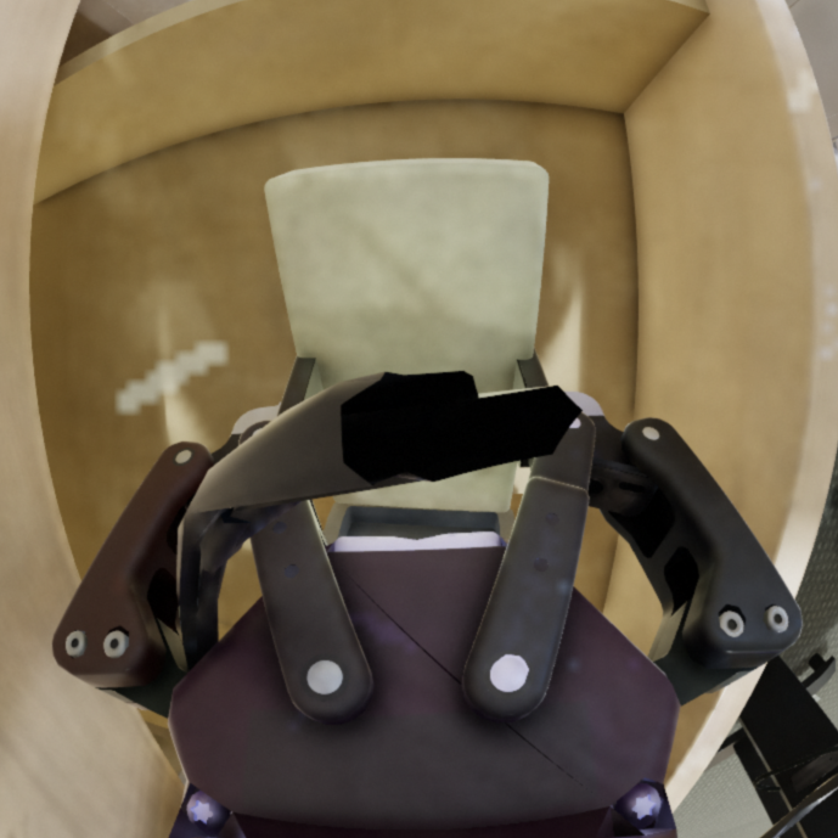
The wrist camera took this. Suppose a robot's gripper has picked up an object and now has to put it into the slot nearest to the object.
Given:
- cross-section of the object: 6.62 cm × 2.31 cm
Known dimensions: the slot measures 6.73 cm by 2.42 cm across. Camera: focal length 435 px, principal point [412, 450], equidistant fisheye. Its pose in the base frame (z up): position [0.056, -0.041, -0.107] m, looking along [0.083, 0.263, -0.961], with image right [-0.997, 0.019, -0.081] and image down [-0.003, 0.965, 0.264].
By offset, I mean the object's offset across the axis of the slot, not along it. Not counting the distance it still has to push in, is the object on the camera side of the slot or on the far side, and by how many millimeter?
On the far side, 3.4 mm.
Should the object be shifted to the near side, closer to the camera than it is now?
Yes
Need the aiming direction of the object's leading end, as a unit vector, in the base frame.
[0.00, 0.88, -0.47]
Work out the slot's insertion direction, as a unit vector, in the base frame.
[0.00, 0.90, -0.43]
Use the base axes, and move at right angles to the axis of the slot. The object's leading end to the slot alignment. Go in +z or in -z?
+z
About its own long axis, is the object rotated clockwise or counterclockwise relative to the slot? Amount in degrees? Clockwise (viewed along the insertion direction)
1° clockwise
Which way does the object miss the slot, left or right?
right
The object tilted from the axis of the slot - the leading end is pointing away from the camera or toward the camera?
away
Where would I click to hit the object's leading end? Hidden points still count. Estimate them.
[422, 488]
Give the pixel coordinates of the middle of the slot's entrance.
[419, 531]
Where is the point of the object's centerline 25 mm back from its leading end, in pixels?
[420, 439]
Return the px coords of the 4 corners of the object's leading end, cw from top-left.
[346, 463], [506, 471], [508, 515], [333, 504]
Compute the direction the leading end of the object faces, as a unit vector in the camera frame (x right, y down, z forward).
[0.05, 0.73, 0.68]
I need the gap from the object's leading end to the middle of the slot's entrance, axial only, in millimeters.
22.0
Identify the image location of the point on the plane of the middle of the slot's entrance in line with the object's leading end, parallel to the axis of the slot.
[424, 524]
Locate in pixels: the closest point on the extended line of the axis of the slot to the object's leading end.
[416, 494]
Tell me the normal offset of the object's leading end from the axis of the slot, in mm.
4.2
